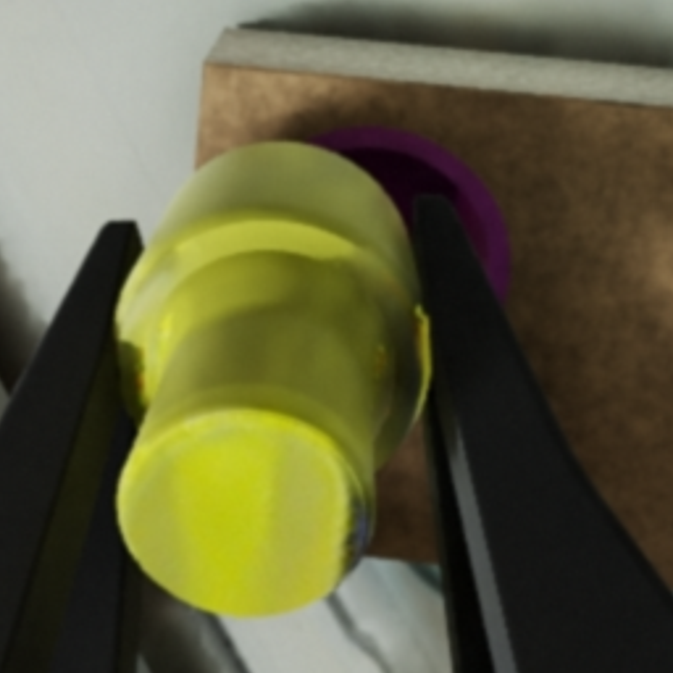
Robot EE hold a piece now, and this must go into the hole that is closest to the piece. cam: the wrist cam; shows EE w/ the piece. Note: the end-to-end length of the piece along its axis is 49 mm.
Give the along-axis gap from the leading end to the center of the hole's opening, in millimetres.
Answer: 15.3 mm

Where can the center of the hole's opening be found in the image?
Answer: [369, 266]

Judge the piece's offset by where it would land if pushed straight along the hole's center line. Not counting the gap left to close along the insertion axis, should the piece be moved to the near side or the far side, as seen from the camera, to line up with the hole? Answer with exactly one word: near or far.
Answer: far

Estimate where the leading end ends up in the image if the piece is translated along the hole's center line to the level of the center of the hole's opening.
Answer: [286, 226]

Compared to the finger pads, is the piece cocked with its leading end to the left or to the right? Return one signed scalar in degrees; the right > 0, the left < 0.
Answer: 1

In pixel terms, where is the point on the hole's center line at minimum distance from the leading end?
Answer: [376, 314]

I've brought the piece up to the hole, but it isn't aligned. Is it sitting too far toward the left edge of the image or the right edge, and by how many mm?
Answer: The left edge, 10.0 mm

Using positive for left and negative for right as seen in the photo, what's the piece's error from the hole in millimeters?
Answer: +10.0 mm

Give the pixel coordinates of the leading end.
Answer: [283, 269]

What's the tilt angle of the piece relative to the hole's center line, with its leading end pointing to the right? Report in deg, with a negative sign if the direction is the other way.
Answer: 1
